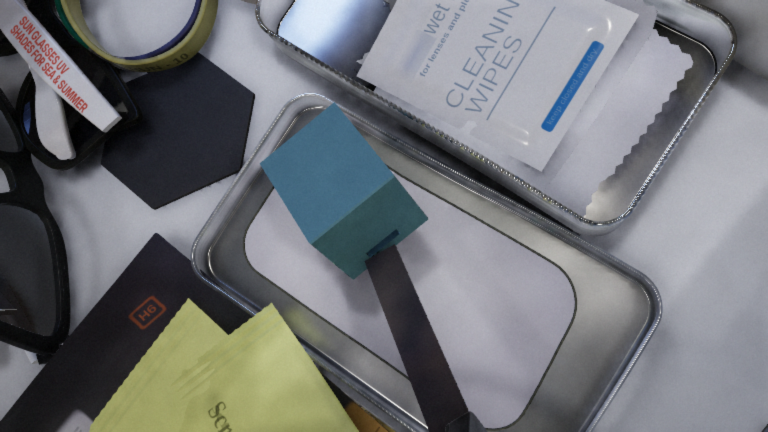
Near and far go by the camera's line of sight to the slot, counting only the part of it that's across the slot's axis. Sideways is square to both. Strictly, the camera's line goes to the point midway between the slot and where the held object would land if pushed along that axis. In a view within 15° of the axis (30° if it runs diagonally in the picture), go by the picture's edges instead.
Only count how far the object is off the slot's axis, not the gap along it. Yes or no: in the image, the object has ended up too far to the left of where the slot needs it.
Yes
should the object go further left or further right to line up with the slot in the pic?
further right
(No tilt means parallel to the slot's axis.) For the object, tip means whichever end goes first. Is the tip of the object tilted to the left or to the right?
The tip is tilted to the right.
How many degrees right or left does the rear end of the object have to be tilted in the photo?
10° right.
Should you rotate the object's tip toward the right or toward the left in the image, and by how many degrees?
Toward the left, 10°
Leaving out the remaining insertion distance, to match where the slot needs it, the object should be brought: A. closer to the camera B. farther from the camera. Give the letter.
A
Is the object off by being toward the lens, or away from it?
Away from the lens, 3 mm.
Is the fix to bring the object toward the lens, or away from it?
Toward the lens, 3 mm.
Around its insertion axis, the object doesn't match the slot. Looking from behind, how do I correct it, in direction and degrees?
Counter-clockwise by 7°
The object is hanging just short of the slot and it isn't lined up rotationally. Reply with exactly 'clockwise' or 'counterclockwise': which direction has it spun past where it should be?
clockwise
